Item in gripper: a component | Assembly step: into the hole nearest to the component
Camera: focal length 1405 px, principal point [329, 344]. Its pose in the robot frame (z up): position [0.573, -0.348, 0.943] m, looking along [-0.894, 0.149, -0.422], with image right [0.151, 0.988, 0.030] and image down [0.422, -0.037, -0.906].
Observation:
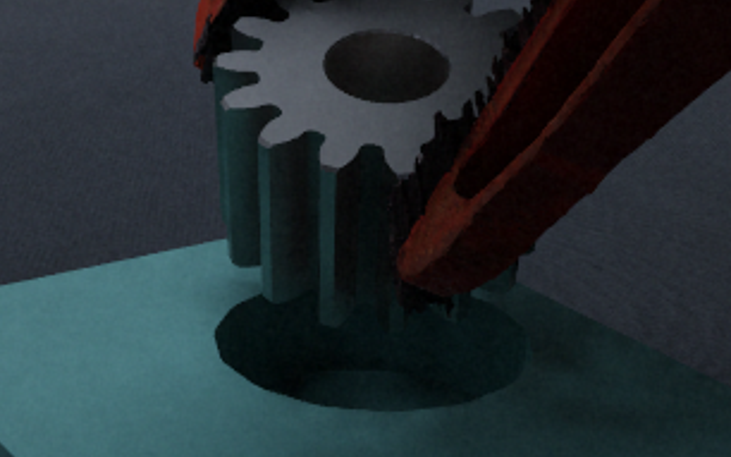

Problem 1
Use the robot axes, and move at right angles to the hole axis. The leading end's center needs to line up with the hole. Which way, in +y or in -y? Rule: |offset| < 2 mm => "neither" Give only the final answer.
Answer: neither
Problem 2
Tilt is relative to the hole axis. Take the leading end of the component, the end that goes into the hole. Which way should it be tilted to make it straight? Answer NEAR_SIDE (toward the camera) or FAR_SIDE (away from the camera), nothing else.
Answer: NEAR_SIDE
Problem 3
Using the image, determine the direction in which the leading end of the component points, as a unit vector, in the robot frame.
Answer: [-0.36, 0.07, -0.93]
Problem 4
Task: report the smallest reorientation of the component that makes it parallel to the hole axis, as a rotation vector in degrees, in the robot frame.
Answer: [-4, -21, 0]
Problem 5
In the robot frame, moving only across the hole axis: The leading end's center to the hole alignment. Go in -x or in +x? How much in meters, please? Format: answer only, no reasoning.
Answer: +x, 0.0061 m
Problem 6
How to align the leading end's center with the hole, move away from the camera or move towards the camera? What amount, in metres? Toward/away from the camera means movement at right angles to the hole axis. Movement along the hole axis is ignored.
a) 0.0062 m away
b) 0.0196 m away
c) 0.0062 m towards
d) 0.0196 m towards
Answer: c
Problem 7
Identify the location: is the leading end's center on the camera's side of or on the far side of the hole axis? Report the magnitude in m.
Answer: far side, 0.0062 m
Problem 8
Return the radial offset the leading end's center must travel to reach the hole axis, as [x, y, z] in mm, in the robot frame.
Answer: [6.1, -1.2, 0.0]
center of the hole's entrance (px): [373, 337]
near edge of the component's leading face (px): [373, 335]
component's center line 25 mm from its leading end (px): [386, 69]
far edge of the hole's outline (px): [375, 277]
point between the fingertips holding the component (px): [323, 186]
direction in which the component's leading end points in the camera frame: [-0.01, 0.69, 0.72]
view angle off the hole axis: 65°
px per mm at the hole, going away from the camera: 3.1
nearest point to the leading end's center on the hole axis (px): [377, 239]
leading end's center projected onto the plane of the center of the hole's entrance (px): [374, 319]
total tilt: 21°
